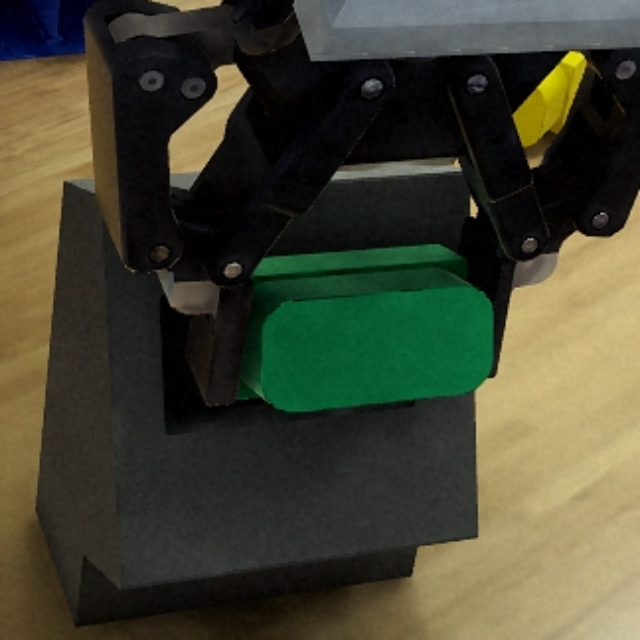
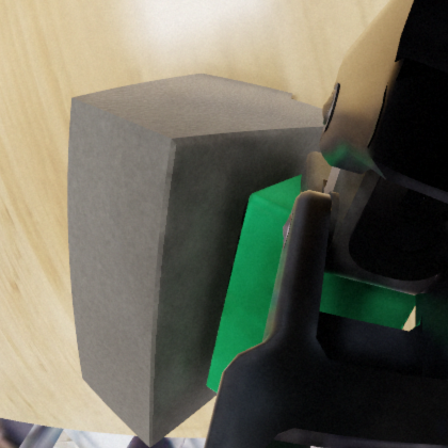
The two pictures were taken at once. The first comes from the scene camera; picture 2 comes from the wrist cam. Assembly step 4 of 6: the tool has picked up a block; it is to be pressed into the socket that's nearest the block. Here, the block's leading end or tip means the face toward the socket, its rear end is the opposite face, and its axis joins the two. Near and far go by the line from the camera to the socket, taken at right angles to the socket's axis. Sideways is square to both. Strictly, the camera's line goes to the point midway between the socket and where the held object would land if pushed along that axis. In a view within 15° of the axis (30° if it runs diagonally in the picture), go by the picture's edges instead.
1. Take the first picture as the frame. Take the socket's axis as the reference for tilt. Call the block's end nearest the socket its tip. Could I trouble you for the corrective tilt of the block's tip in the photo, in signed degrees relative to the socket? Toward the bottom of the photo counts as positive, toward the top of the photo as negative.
+4°
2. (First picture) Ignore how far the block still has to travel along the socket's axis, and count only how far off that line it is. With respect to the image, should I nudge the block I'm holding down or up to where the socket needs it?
down
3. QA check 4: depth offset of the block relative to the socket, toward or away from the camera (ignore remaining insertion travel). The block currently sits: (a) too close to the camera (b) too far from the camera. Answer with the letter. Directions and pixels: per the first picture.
b
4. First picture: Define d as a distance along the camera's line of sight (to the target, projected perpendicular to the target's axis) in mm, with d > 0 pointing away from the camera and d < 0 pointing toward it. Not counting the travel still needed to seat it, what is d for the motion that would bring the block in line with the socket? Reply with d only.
-2.3
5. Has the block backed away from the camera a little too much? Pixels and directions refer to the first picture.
Yes
